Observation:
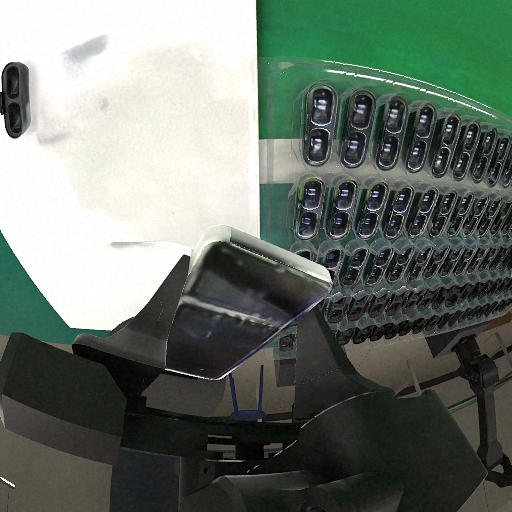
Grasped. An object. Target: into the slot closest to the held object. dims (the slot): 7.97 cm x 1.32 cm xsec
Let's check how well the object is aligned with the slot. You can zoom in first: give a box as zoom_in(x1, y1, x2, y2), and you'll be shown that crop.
zoom_in(80, 180, 340, 440)
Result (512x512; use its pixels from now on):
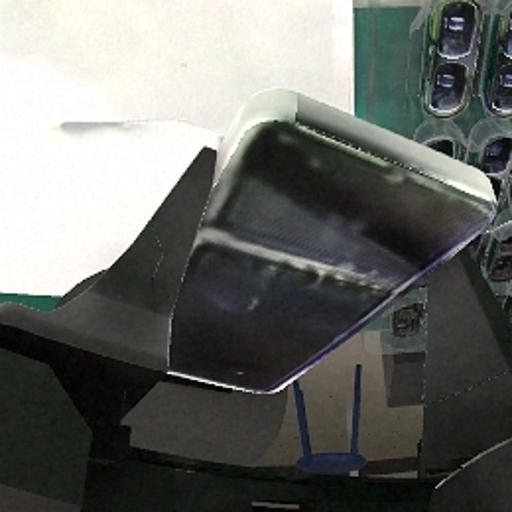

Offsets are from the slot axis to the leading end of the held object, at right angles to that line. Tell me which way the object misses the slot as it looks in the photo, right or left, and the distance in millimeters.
Right, 18 millimeters

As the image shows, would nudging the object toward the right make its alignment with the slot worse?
Yes

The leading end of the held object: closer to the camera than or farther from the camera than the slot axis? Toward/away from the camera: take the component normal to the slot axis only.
closer

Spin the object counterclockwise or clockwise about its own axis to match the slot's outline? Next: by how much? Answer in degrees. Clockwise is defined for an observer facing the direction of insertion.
0 degrees

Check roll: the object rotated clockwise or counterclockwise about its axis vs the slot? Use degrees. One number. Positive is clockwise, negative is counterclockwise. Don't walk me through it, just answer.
0

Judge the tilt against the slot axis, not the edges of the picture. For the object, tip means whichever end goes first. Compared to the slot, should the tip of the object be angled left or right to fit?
Right.

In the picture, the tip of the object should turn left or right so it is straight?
right
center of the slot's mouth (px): (163, 370)
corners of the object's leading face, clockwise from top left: (133, 342), (264, 374), (263, 394), (129, 364)
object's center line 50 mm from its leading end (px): (234, 332)
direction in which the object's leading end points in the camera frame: [-0.50, 0.64, 0.58]

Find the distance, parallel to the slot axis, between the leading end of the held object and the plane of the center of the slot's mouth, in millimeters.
Hard to tell at this size: roughly 10 to 41 mm. A closer look would settle it.
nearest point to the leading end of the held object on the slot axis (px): (170, 345)
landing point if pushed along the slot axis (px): (189, 393)
